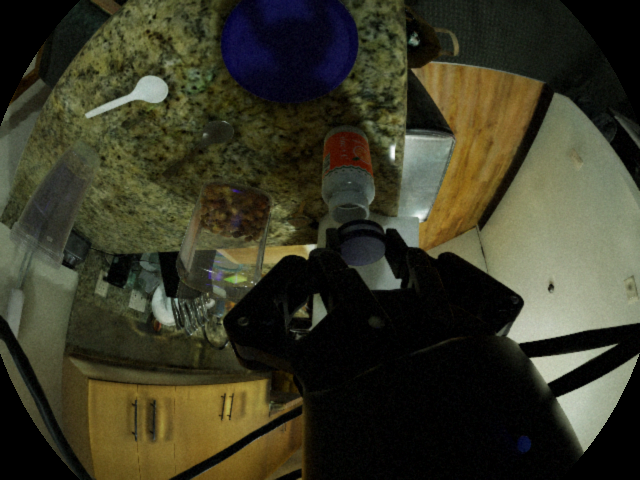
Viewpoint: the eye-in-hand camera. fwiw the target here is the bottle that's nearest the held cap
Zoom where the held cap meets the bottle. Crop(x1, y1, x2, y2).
crop(310, 150, 420, 260)
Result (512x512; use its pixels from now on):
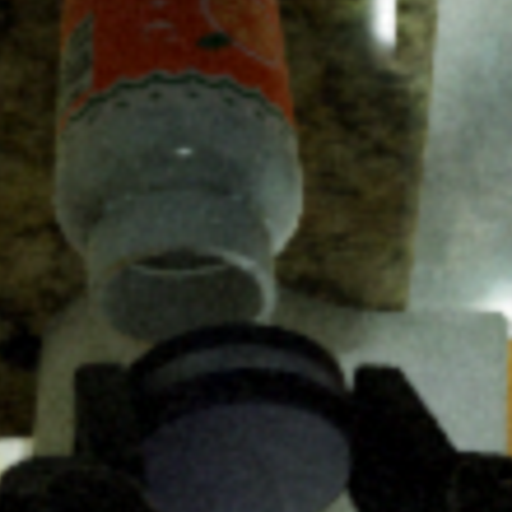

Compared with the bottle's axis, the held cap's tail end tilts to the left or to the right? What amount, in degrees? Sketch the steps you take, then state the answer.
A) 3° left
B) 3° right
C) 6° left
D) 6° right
Leading end at (228, 404)
10 mm back along its center line: (235, 452)
If it were straight, that would be at (231, 458)
The difference has a component of 3.9 px to the right
At about 6.18 px/mm, that's 3.9 / 6.18 = 0.6 mm
Its tail end leans asin(0.6 / 10) = 3° that way, so its leading end points to the left
=> B

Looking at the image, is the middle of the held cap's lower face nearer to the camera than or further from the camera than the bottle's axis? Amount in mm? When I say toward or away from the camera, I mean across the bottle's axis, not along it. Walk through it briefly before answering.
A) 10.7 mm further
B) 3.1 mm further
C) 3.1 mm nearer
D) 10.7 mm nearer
Leading end at (228, 404), bottle at (181, 302)
Gap along the axis ≈ 28.2 mm
Pushed straight on, it lands at (222, 267)
Its miss has a component of 33.7 px nearer to the camera
Scale that way ≈ 3.14 px/mm
Offset = 33.7 / 3.14 = 10.7 mm
=> D

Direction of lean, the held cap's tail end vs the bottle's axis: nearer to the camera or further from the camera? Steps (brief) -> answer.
If it were straight, the held cap would be seen about 61° from end-on
It's seen about 50° from end-on
Its tail end leans 61 - 50 = 11° nearer to the camera, so its leading end points further from the camera
=> Nearer

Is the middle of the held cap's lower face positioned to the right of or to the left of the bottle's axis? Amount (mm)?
Right, 7.7 mm

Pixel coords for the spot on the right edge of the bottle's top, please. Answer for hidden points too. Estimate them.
(277, 299)

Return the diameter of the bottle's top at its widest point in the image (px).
191 px

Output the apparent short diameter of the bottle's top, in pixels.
107 px

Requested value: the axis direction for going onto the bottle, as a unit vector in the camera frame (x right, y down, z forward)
[0.04, -0.88, 0.47]

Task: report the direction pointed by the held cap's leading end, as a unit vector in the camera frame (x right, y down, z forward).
[0.01, -0.77, 0.64]

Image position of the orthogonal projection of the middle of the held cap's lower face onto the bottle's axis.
(184, 435)
